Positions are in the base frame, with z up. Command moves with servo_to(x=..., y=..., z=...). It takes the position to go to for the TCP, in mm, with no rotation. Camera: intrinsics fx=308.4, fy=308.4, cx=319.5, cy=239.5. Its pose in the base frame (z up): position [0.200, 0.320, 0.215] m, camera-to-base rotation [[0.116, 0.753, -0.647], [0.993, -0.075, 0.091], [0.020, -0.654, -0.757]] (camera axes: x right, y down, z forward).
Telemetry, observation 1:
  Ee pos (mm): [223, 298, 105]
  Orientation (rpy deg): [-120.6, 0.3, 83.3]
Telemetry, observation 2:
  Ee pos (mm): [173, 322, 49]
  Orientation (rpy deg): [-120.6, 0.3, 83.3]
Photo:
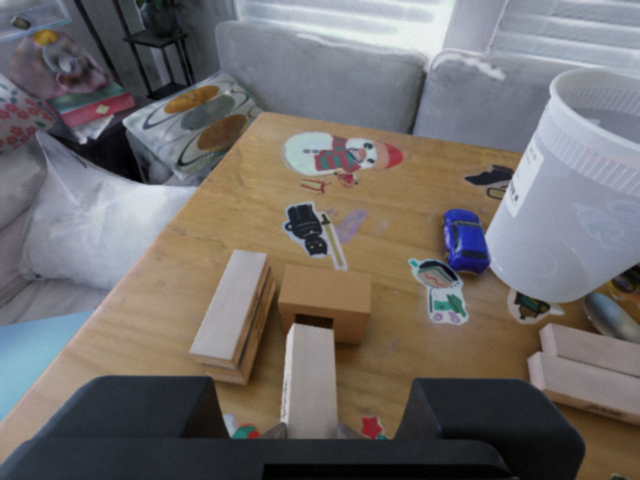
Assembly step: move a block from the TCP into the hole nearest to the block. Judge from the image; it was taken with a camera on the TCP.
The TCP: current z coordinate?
49
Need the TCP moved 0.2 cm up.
servo_to(x=173, y=322, z=51)
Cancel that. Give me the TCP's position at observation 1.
[223, 298, 105]
